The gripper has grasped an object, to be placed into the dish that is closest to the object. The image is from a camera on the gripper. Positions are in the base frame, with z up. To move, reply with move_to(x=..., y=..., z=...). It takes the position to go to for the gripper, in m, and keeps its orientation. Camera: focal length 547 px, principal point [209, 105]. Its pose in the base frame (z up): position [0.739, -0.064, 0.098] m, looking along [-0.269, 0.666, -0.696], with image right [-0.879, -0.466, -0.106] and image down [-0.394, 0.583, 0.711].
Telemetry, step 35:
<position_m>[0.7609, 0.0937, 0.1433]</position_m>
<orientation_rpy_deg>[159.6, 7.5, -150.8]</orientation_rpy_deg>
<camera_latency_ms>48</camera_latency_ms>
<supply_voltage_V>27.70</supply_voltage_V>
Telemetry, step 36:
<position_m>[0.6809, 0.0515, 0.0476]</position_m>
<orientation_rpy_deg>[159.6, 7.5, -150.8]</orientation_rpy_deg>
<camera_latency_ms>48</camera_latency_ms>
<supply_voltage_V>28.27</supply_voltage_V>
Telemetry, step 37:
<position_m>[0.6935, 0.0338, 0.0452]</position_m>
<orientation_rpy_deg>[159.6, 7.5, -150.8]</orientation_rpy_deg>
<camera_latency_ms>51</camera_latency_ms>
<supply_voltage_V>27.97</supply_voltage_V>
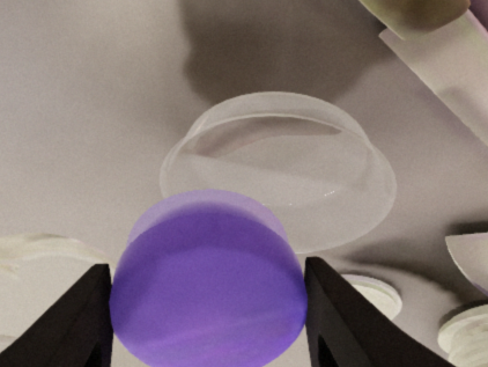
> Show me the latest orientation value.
[159.6, 7.5, -150.8]
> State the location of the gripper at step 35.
[0.7609, 0.0937, 0.1433]
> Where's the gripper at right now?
[0.6935, 0.0338, 0.0452]
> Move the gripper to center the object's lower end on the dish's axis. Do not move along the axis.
move_to(x=0.6791, y=0.0286, z=0.0452)
